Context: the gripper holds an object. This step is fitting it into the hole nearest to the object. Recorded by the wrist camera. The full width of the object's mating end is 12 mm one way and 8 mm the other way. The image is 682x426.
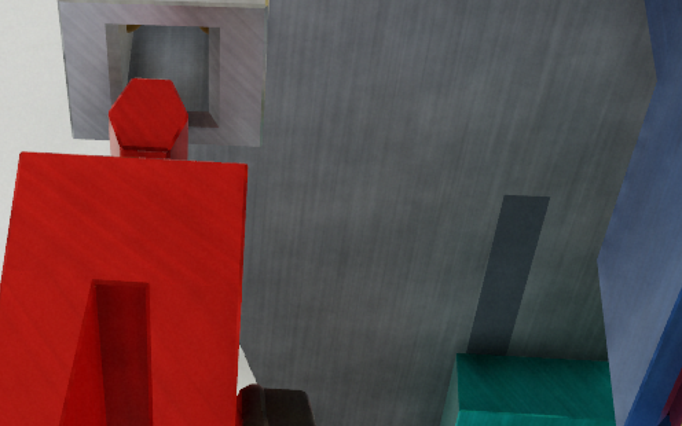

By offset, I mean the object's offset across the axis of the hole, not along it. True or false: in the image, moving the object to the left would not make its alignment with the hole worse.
False

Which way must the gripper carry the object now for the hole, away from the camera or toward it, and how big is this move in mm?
Toward the camera, 2.4 mm.

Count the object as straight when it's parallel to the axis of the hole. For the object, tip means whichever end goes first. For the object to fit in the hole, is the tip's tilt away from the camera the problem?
No

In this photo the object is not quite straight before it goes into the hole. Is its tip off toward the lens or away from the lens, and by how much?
Toward the lens, 4°

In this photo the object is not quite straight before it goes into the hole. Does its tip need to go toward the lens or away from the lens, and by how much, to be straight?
Away from the lens, 4°
